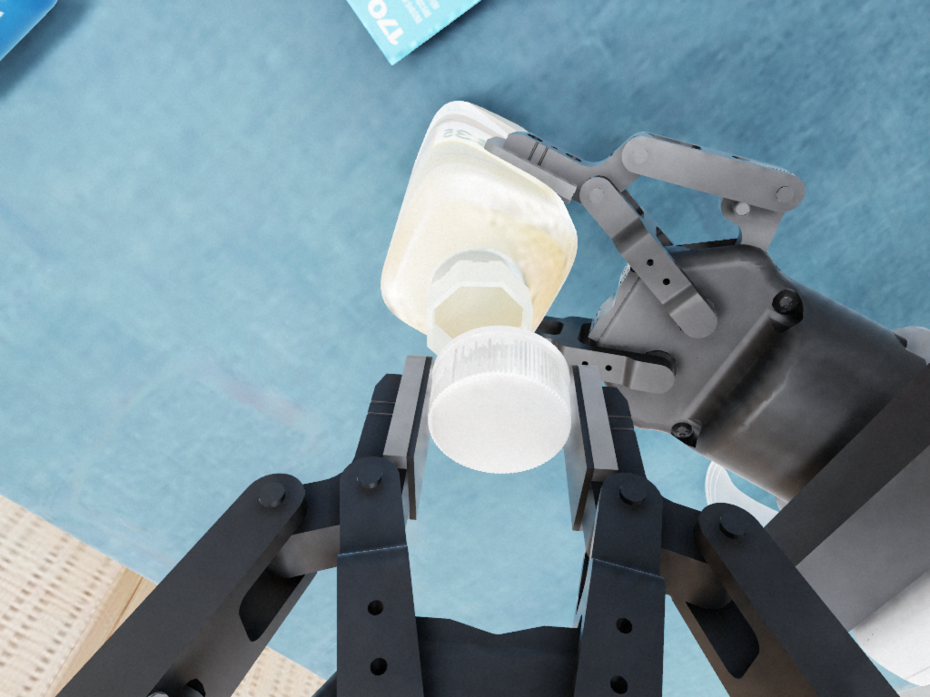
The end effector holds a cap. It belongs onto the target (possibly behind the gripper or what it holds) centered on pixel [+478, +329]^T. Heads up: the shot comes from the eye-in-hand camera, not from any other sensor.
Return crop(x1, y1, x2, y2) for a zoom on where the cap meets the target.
crop(410, 240, 630, 460)
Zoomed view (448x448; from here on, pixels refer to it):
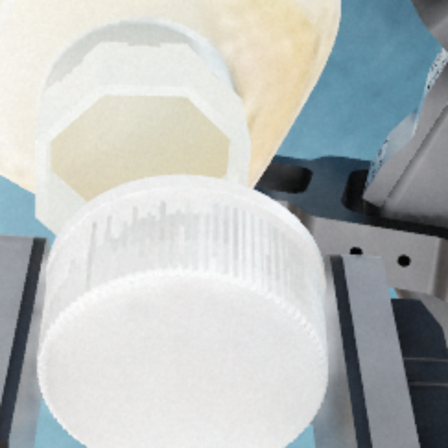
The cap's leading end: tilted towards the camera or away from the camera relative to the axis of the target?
towards
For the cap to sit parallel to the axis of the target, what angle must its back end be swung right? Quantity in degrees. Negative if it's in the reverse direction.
4
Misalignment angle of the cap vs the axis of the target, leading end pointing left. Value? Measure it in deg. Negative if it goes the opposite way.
-4
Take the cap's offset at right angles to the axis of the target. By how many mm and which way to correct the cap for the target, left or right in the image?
5.2 mm left
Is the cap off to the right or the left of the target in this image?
The right
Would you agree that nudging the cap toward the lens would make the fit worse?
No
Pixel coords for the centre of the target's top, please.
(140, 183)
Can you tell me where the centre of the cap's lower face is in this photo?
(184, 286)
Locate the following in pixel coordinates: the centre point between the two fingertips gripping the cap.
(182, 326)
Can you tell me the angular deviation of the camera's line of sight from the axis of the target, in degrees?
30
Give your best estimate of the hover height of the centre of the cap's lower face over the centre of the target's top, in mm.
12.0
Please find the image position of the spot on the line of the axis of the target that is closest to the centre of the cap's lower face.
(141, 229)
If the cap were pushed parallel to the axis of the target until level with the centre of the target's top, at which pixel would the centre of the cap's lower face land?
(180, 237)
